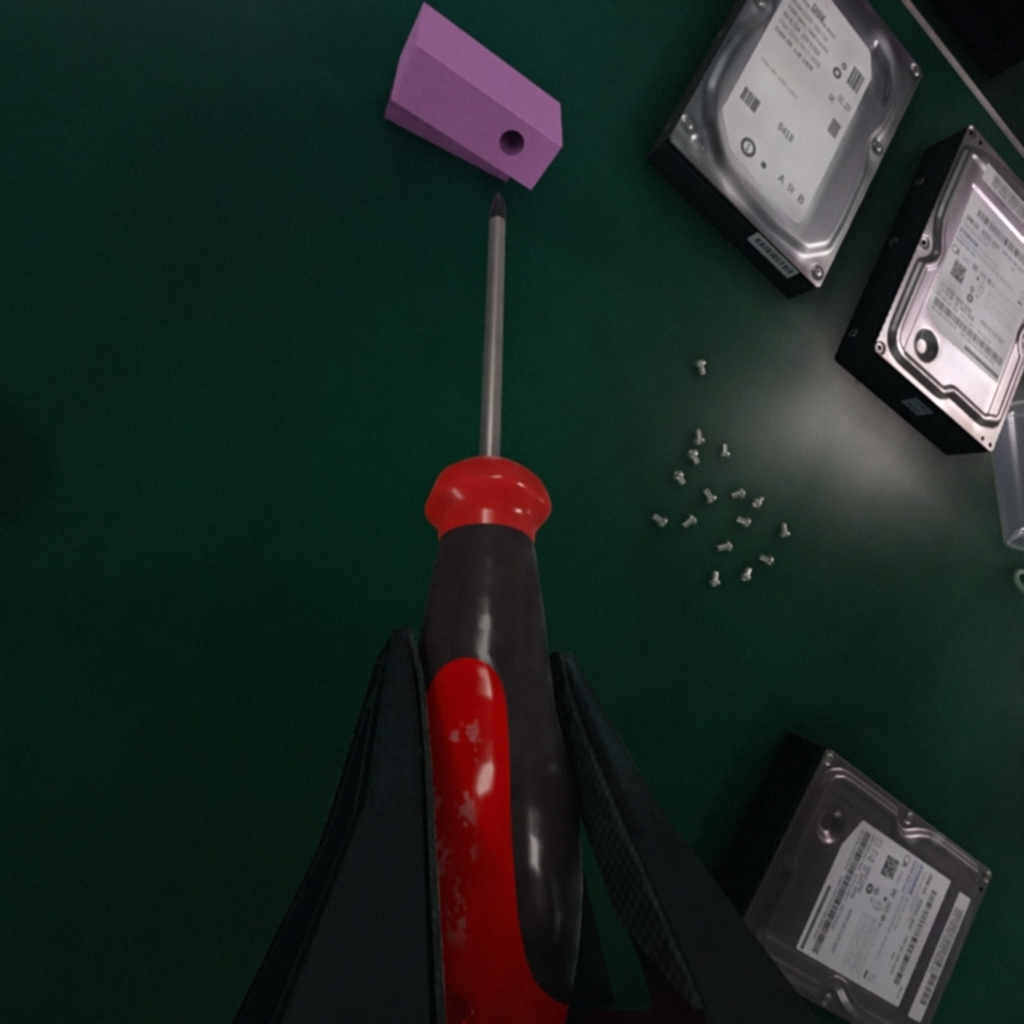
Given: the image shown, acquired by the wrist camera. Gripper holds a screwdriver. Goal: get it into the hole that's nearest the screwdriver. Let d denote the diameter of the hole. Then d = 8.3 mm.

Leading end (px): [498, 194]
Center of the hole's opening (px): [511, 142]
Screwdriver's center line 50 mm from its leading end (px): [493, 308]
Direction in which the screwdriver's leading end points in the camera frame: [0.02, -0.87, 0.50]
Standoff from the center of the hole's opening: 0.0286 m
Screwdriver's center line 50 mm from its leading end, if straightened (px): [493, 306]
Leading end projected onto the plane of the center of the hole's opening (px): [500, 142]
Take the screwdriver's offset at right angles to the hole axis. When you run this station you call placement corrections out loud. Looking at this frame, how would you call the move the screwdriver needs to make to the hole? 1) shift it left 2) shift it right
2
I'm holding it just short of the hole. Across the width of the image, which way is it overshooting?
To the left.
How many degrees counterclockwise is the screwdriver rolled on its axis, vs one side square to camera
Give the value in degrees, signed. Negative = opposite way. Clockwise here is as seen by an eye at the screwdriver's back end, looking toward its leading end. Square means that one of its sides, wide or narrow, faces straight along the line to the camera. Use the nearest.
-30
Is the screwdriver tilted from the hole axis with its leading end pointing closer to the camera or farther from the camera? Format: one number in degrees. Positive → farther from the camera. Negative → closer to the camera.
-1
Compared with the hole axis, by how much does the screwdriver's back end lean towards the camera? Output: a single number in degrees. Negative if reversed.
-1
